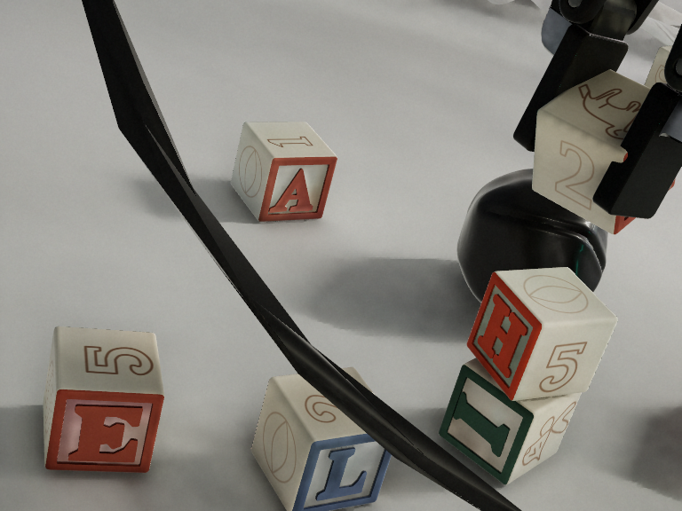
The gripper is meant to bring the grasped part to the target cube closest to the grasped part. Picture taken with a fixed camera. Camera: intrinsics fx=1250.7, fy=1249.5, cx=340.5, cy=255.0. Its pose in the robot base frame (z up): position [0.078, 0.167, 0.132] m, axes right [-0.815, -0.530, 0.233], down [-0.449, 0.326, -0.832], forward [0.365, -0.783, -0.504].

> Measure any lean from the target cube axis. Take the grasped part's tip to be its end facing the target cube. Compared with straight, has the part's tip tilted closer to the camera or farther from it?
Farther from the camera.
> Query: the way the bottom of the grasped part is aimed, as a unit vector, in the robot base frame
[-0.12, -0.35, -0.93]
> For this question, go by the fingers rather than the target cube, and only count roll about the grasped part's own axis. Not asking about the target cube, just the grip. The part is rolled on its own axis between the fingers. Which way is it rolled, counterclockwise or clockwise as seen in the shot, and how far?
Counterclockwise, 11°
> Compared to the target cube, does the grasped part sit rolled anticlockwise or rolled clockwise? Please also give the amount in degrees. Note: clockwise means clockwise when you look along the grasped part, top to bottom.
anticlockwise, 20°
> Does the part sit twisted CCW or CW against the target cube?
It sits twisted 20° CCW.
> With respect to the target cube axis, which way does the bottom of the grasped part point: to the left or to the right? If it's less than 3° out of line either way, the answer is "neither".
right
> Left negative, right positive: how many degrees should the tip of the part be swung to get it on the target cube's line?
-11°
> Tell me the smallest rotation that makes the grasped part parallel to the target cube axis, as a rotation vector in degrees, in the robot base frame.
[20, -7, 0]
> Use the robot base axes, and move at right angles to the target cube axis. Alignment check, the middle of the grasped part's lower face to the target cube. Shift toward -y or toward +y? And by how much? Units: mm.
-y, 0.8 mm
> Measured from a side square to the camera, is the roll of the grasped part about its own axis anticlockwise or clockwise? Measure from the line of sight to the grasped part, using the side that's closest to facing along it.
clockwise
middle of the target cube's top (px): [555, 293]
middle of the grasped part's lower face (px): [602, 188]
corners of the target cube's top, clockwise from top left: [491, 269], [568, 264], [621, 318], [541, 325]
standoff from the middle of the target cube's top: 39.5 mm
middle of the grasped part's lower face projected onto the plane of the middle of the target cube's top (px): [559, 297]
